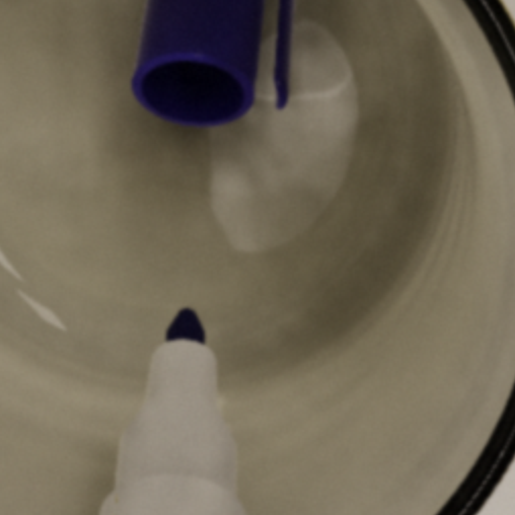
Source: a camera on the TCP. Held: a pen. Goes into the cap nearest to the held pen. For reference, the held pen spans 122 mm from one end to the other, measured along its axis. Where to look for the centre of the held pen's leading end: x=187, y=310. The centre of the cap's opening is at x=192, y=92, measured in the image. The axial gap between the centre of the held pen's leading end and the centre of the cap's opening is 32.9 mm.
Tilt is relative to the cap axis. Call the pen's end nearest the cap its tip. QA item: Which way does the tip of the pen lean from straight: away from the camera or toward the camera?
The tip leans 14° away from the camera.

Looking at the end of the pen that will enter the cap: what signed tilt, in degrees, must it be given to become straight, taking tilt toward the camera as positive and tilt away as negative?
14°

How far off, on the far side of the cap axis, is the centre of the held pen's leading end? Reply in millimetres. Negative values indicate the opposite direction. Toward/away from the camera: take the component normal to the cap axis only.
-3.4

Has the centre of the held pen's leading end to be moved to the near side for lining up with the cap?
no

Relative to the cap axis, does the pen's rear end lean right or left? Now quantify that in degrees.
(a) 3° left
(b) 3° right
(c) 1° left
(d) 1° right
b

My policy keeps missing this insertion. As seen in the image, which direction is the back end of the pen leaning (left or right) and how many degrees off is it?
Right, 3 degrees

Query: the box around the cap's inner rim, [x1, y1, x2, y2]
[141, 60, 244, 122]

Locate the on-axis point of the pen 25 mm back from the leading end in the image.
x=175, y=492

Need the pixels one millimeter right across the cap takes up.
7.9

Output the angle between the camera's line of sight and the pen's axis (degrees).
48°

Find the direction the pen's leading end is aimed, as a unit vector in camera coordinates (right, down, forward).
[0.02, -0.61, 0.79]

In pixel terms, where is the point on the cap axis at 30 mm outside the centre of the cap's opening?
x=163, y=299

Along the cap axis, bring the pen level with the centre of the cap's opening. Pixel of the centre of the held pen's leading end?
x=217, y=79

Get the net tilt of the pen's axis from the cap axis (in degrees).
14°
